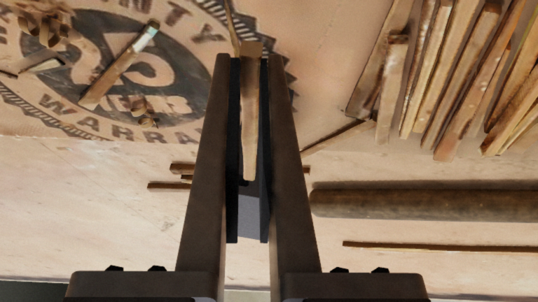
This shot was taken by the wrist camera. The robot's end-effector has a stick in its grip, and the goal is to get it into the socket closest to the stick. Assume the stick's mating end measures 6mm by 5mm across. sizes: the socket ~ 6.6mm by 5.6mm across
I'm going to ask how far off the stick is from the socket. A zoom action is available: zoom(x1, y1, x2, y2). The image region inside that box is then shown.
zoom(210, 130, 320, 240)
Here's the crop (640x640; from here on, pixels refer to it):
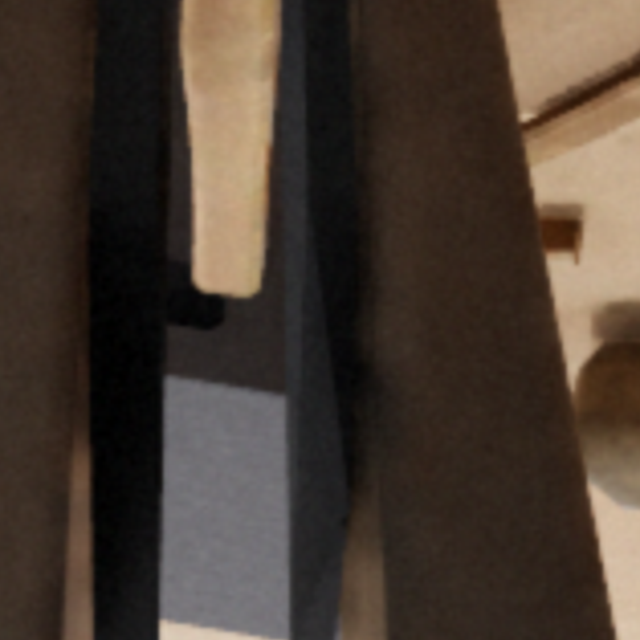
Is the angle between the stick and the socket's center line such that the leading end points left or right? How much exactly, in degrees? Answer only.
left, 0.6°
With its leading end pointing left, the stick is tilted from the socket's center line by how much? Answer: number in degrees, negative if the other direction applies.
0.6
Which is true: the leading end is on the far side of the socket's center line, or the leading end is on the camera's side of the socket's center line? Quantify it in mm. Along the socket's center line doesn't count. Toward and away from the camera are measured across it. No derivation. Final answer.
camera's side, 8 mm
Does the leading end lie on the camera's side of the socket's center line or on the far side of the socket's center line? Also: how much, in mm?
camera's side, 8 mm
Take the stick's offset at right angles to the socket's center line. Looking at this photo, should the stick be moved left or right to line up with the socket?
It should be moved left.
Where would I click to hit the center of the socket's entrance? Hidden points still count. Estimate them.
(187, 294)
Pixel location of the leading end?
(229, 267)
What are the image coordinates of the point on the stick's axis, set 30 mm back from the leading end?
(231, 77)
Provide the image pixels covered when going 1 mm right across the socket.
12.5
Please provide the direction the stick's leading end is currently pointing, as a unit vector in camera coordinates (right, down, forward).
[-0.03, 0.46, 0.89]
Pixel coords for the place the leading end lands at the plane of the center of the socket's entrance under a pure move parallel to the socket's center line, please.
(230, 380)
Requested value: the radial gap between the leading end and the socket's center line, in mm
8 mm
